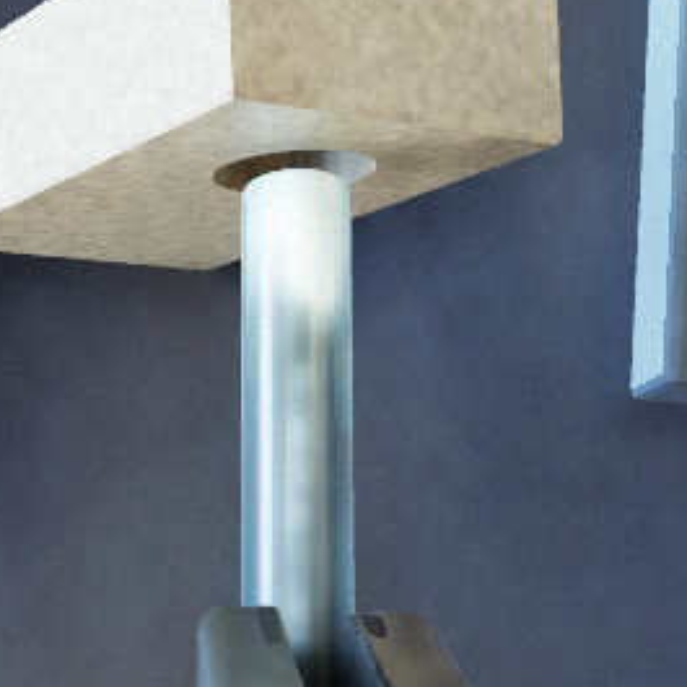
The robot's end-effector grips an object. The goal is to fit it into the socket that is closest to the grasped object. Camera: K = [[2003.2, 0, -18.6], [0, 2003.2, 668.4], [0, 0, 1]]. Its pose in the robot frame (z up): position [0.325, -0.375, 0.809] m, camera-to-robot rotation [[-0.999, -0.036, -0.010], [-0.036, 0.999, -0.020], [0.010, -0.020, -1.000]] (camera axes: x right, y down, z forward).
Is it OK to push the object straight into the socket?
No. Tilt the object's rear end 10° to the far side, pivoting on its leading end. Move the object 0.0053 m to the far side. Then guide it straight in.
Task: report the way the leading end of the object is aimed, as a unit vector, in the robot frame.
[0.01, -0.99, -0.17]
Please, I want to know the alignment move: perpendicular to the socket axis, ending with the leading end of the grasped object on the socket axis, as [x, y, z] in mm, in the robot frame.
[-0.8, -0.1, -5.2]
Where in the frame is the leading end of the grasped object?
[295, 189]
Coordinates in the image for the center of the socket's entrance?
[293, 172]
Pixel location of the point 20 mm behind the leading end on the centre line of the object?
[296, 393]
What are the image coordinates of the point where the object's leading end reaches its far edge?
[296, 211]
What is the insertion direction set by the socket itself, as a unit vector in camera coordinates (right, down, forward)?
[-0.04, -1.00, 0.02]
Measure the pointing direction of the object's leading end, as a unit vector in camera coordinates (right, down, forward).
[0.03, -0.98, 0.19]
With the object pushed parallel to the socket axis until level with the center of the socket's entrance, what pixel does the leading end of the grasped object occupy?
[294, 157]
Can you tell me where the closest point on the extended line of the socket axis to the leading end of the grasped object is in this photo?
[294, 203]
